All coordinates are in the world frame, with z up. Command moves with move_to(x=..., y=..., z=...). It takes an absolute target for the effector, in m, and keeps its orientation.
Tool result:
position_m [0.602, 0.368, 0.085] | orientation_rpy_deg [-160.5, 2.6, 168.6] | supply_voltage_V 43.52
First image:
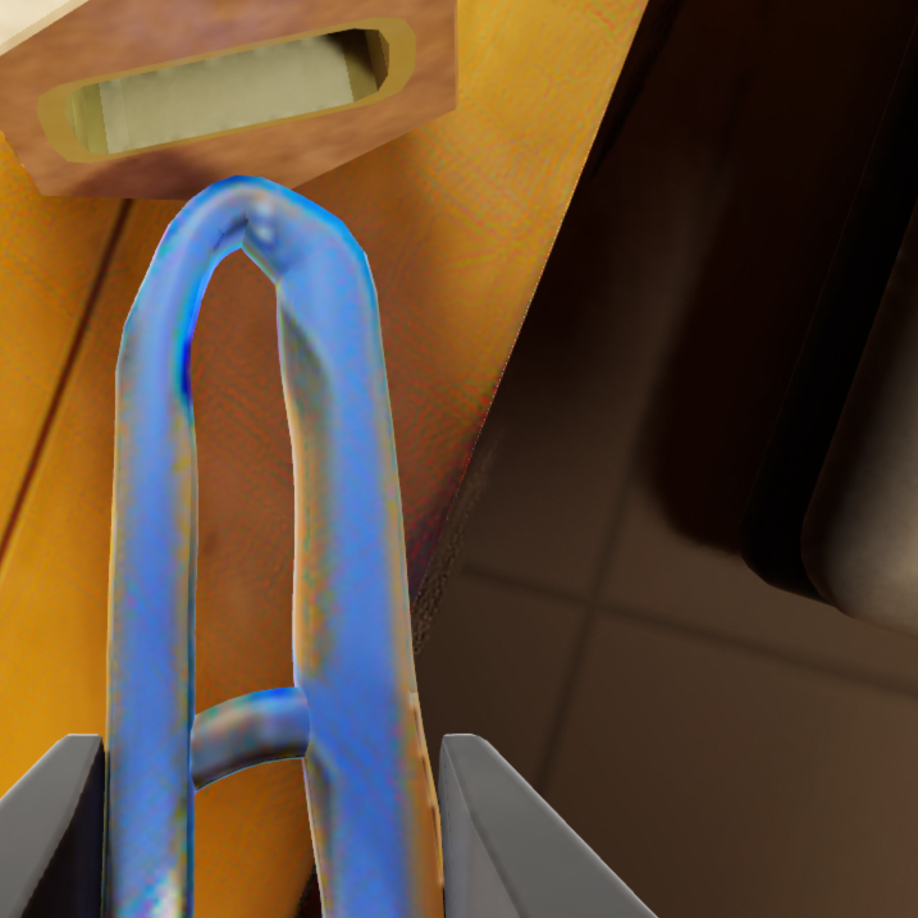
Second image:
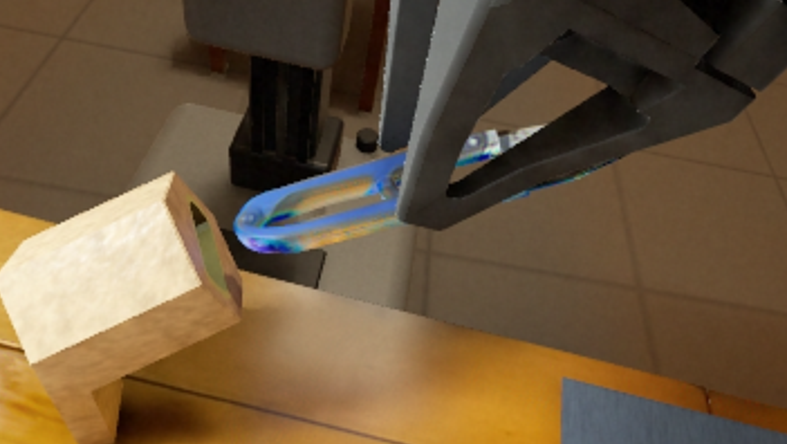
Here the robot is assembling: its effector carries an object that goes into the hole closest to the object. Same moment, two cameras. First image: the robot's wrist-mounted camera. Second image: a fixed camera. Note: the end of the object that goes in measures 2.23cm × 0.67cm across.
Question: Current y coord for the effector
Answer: 0.368

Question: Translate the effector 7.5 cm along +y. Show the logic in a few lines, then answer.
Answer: Now at [0.602, 0.368, 0.085]
Move by [0.000, 0.075, 0.000]
x: 0.602 + 0.000 = 0.602
y: 0.368 + 0.075 = 0.443
z: 0.085 + 0.000 = 0.085
Answer: move_to(x=0.602, y=0.443, z=0.085)

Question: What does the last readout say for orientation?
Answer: [-160.5, 2.6, 168.6]
